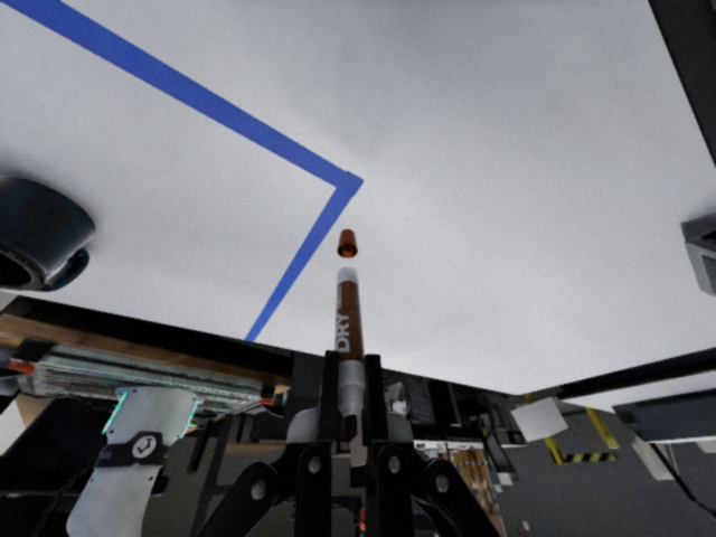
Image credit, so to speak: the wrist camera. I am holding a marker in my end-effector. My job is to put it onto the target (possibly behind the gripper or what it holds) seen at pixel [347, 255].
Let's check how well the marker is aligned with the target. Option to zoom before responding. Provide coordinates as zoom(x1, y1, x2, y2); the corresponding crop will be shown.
zoom(320, 210, 440, 330)
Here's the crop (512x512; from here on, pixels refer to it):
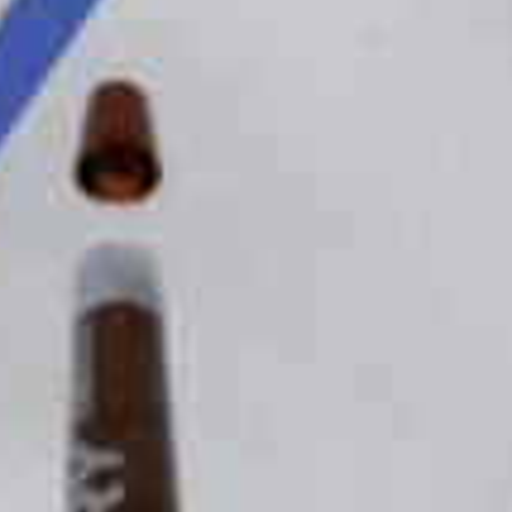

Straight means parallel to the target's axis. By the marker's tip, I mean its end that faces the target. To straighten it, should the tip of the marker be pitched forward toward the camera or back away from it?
The tip should be pitched forward toward the camera.

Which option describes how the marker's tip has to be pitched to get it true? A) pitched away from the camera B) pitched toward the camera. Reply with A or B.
B
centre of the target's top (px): [117, 191]
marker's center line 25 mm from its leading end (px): [120, 369]
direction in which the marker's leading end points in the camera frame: [-0.05, -0.60, 0.80]
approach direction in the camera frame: [-0.03, -0.74, 0.67]
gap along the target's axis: 24.1 mm
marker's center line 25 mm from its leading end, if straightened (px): [117, 386]
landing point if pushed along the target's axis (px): [118, 191]
